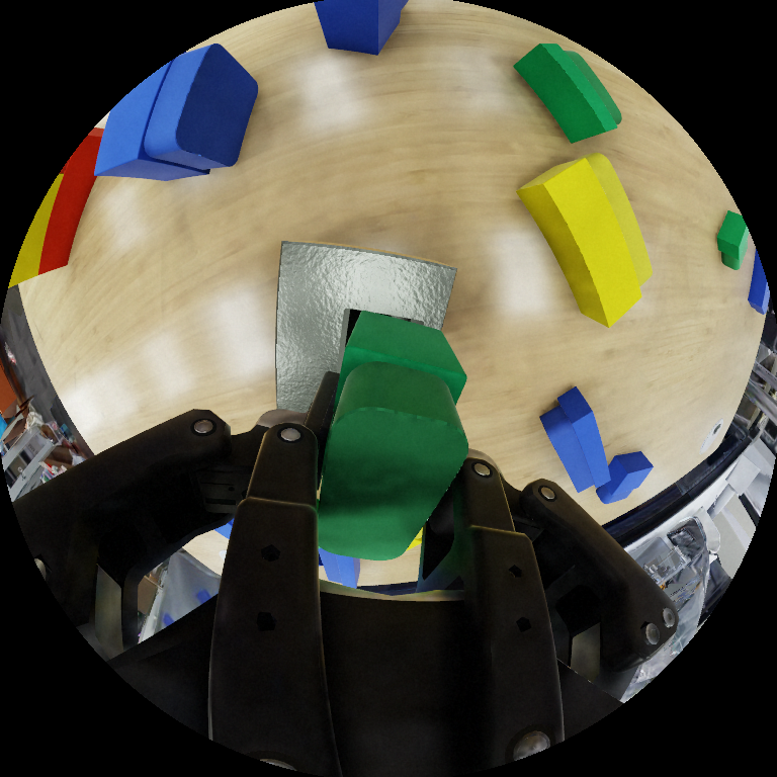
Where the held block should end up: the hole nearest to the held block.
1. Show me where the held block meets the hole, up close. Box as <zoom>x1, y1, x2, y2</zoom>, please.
<zoom>240, 200, 590, 550</zoom>
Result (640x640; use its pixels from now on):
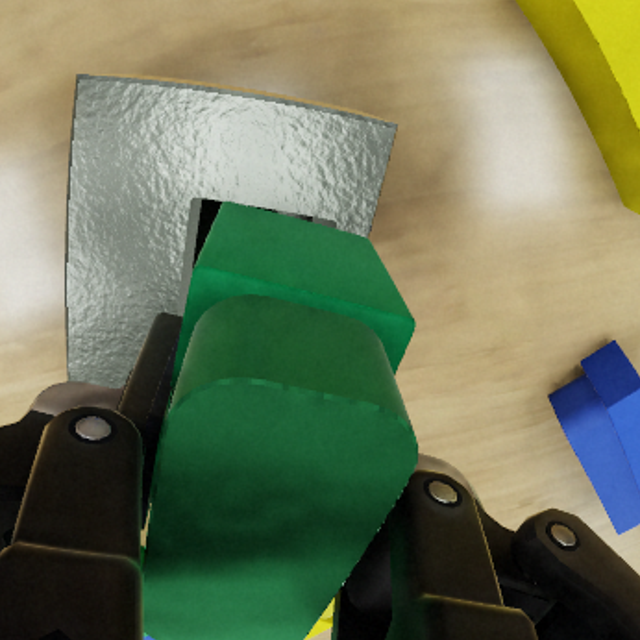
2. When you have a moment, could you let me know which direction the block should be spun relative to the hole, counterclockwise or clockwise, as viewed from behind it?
Counterclockwise
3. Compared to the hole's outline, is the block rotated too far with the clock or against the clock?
with
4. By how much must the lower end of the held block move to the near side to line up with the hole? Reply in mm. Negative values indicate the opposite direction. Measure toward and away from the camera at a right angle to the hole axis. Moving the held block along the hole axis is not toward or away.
-1.6
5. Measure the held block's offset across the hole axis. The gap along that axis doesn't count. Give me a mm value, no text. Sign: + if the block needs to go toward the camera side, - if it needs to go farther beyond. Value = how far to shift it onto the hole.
-1.6
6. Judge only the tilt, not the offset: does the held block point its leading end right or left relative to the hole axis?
Right
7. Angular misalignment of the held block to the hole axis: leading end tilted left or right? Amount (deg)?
Right, 2°
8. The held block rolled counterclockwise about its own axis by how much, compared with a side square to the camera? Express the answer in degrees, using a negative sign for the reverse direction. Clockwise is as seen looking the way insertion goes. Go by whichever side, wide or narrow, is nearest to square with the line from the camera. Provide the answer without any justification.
-11
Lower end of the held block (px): (260, 350)
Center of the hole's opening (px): (241, 335)
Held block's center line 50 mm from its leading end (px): (250, 522)
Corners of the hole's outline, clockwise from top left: (191, 196), (338, 221), (281, 441), (166, 426)
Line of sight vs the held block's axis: 30°
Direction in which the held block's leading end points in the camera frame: [0.01, -0.49, 0.87]
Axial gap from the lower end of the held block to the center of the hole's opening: 9.6 mm
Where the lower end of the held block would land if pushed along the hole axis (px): (259, 330)
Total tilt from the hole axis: 2°
